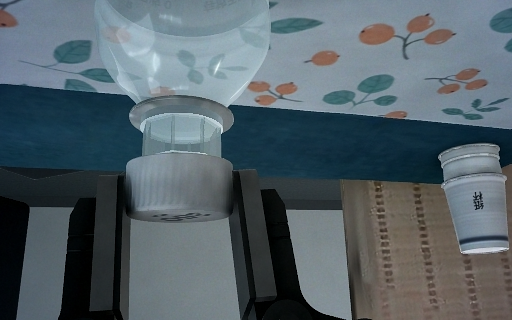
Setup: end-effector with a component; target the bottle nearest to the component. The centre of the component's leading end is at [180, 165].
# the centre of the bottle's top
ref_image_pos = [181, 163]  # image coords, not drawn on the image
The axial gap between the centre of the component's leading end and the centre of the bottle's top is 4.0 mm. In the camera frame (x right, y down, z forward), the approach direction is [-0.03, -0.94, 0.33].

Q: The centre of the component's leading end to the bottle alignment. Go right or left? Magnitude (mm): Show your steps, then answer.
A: Leading end at [180, 165], bottle at [181, 163]
Gap along the axis ≈ 4.0 mm
Pushed straight on, it lands at [180, 152]
Its miss has a component of 0.6 px left
Scale that way ≈ 3.43 px/mm
Offset = 0.6 / 3.43 = 0.2 mm
Final answer: Right, 0.2 mm
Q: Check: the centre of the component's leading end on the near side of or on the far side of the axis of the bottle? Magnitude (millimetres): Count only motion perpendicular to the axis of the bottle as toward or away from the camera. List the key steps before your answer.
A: Leading end at [180, 165], bottle at [181, 163]
Gap along the axis ≈ 4.0 mm
Pushed straight on, it lands at [180, 152]
Its miss has a component of 11.3 px to the near side
Scale that way ≈ 1.12 px/mm
Offset = 11.3 / 1.12 = 10.1 mm
Final answer: Near side, 10.1 mm
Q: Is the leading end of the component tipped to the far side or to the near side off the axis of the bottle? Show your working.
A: If it were straight, the component would be seen about 72° from end-on
It's seen about 76° from end-on
Its tail end leans 76 - 72 = 4° to the far side, so its leading end points to the near side
Final answer: Near side
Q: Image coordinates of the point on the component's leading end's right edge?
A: [232, 166]
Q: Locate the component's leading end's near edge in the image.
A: [180, 152]
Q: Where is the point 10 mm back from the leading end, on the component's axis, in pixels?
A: [180, 200]
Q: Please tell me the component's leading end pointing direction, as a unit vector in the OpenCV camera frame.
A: [-0.03, -0.97, 0.24]
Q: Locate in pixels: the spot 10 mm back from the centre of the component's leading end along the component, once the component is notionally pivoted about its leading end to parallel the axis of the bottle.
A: [179, 200]
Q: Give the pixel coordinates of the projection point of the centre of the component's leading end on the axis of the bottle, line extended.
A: [180, 176]
